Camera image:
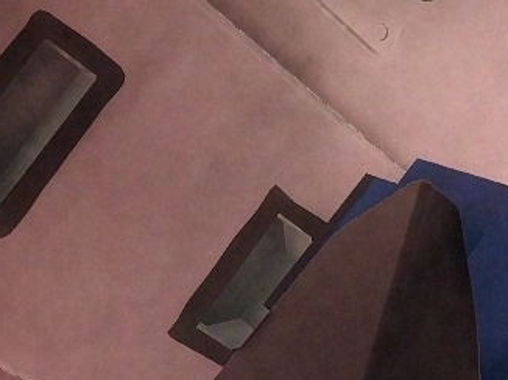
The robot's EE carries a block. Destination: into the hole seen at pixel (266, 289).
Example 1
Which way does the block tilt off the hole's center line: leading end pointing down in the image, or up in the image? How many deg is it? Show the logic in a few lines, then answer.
Leading end at (342, 261)
20 mm back along its center line: (443, 314)
If it were straight, that would be at (442, 319)
The difference has a component of 4.5 px up in the image
At about 11.31 px/mm, that's 4.5 / 11.31 = 0.4 mm
Its rear end leans asin(0.4 / 20) = 1° that way, so its leading end points down in the image
So: Down, 1°

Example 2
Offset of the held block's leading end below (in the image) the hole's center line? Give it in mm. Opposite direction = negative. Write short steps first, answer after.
Leading end at (342, 261), hole at (266, 289)
Gap along the axis ≈ 33.1 mm
Pushed straight in, it lands at (234, 198)
Its miss has a component of 94.4 px up in the image
Scale that way ≈ 7.41 px/mm
Offset = 94.4 / 7.41 = 12.7 mm
So: -12.7
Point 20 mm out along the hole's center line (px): (326, 335)
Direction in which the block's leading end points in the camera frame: [-0.49, -0.21, 0.85]
